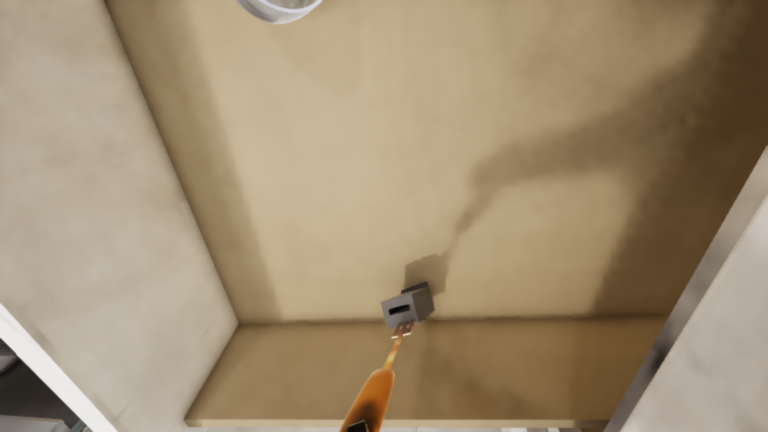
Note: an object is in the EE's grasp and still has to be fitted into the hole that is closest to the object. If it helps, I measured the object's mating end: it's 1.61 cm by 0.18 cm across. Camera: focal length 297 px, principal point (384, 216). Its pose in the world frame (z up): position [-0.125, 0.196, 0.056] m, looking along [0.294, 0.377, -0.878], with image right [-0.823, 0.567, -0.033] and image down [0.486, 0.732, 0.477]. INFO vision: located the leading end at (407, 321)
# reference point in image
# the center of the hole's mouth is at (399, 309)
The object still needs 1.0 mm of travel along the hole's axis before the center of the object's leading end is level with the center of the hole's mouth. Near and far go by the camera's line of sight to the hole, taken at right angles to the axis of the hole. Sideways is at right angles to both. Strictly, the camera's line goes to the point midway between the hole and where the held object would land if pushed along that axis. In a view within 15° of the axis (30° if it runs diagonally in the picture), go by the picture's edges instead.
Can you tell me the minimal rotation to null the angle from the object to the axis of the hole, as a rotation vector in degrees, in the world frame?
[13, 1, 1]
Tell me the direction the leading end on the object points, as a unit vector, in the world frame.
[0.03, 0.45, -0.89]
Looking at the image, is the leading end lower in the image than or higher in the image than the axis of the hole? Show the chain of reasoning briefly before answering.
Leading end at (407, 321), hole at (399, 309)
Gap along the axis ≈ 1.0 mm
Pushed straight in, it lands at (407, 321)
Its miss has a component of 14.1 px down in the image
Scale that way ≈ 1.23 px/mm
Offset = 14.1 / 1.23 = 11.5 mm
So: Lower
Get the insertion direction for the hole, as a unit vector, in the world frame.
[0.00, 0.65, -0.76]
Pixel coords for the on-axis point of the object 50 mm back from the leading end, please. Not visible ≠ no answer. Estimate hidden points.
(393, 352)
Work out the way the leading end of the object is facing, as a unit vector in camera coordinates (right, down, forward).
[0.26, -0.08, 0.96]
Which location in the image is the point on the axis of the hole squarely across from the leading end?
(398, 309)
